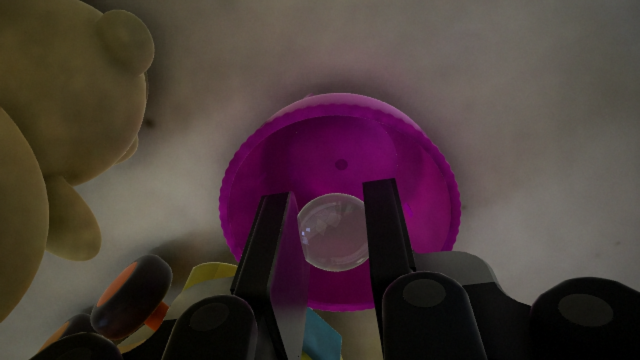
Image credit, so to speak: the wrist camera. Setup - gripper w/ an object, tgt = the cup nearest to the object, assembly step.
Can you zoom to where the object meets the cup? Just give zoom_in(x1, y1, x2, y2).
zoom_in(160, 0, 520, 360)
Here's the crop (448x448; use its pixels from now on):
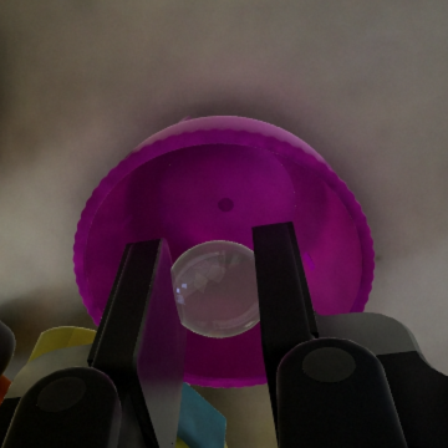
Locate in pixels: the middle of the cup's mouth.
[221, 275]
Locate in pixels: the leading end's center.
[219, 283]
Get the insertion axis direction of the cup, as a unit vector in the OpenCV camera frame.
[0.06, -0.46, 0.89]
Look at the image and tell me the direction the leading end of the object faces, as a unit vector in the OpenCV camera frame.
[0.07, -0.33, 0.94]
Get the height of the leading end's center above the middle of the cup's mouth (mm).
4.2 mm
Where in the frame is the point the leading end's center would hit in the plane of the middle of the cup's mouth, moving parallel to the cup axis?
[220, 272]
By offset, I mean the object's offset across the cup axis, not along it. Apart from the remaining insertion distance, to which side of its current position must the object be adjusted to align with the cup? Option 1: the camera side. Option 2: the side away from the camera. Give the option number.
2
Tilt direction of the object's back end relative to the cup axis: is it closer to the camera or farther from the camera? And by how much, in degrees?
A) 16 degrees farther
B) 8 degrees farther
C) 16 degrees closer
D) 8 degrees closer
D
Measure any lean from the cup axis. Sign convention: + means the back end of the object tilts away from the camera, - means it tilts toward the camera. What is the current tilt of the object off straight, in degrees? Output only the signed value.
-8
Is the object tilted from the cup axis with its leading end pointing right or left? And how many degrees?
Right, 1 degree
